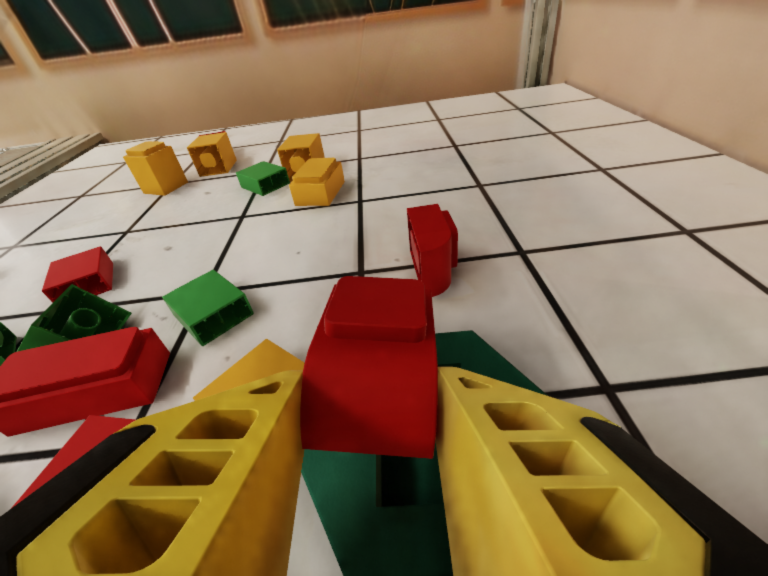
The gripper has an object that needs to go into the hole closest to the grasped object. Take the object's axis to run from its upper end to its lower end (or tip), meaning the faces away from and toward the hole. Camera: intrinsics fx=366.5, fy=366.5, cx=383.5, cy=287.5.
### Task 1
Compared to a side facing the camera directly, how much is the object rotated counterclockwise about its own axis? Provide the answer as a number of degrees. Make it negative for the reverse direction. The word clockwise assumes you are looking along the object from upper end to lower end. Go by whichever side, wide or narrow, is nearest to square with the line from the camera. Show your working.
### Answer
Across its lower end, its midline runs from (321, 379) to (429, 386)
Square to the camera, that would run from (320, 382) to (429, 383)
So it's rolled about 5° clockwise
Final answer: -5
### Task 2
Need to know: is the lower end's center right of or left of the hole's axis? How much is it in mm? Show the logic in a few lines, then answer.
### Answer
Lower end at (375, 382), hole at (424, 424)
Gap along the axis ≈ 25.3 mm
Pushed straight in, it lands at (384, 428)
Its miss has a component of 40.1 px left
Scale that way ≈ 2.97 px/mm
Offset = 40.1 / 2.97 = 13.5 mm
Final answer: Left, 13.5 mm
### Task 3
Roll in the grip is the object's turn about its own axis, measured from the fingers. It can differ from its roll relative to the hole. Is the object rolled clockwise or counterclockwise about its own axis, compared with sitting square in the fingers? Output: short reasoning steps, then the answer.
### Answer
Across its lower end, its midline runs from (321, 379) to (429, 386)
Square in the fingers, that would run from (320, 383) to (428, 382)
So it's rolled about 6° clockwise
Final answer: Clockwise
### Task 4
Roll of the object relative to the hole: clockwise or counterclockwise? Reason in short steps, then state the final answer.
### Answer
Across its lower end, its midline runs from (321, 379) to (429, 386)
Matched to the hole, that would run from (320, 381) to (429, 383)
So it's rolled about 4° clockwise
Final answer: Clockwise
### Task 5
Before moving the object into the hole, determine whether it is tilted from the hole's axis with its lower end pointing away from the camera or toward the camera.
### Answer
Toward
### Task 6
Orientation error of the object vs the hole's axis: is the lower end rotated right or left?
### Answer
Left
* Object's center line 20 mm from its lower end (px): (375, 326)
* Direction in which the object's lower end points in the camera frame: [-0.02, 0.88, 0.48]
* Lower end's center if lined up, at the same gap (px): (421, 378)
